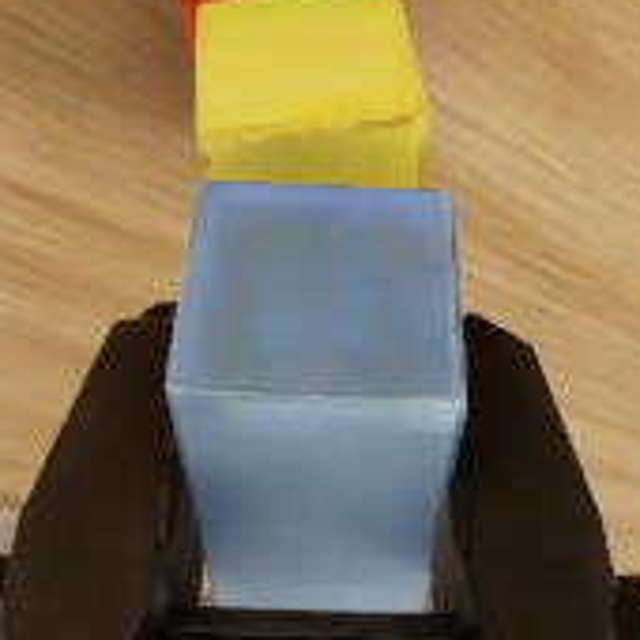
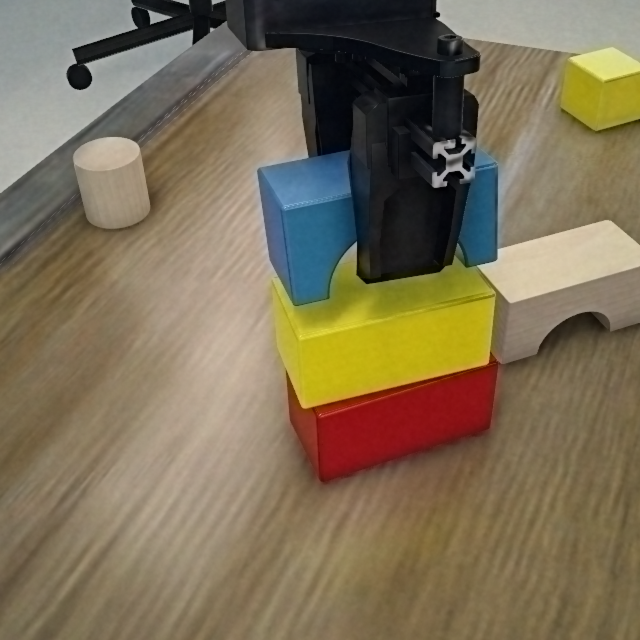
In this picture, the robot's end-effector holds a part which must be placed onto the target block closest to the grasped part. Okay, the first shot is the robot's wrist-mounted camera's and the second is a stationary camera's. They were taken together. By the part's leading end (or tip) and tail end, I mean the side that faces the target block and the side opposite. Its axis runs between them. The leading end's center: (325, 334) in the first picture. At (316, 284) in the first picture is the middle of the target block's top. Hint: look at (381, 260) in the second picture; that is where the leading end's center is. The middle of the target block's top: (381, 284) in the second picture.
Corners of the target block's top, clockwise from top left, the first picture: (192, 135), (433, 115), (409, 391), (228, 409)
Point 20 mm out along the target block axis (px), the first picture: (335, 401)
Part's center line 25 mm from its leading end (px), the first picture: (318, 497)
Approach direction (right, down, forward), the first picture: [-0.16, -0.67, 0.73]
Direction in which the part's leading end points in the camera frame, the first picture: [0.00, -0.68, 0.73]
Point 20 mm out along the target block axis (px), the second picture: (382, 228)
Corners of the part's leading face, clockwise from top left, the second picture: (268, 260), (458, 219), (500, 261), (293, 308)
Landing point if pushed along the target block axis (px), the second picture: (381, 284)
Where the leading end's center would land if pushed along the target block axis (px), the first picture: (317, 284)

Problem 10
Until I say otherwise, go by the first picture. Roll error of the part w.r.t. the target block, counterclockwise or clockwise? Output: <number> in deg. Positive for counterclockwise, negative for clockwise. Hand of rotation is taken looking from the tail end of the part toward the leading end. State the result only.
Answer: -1

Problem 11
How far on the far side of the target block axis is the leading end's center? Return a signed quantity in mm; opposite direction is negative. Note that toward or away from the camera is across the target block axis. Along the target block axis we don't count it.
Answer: +0.2

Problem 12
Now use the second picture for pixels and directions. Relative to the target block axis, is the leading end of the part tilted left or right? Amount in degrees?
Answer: Right, 4°

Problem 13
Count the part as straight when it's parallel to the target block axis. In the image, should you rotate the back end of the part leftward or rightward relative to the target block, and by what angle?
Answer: Rightward, 4°
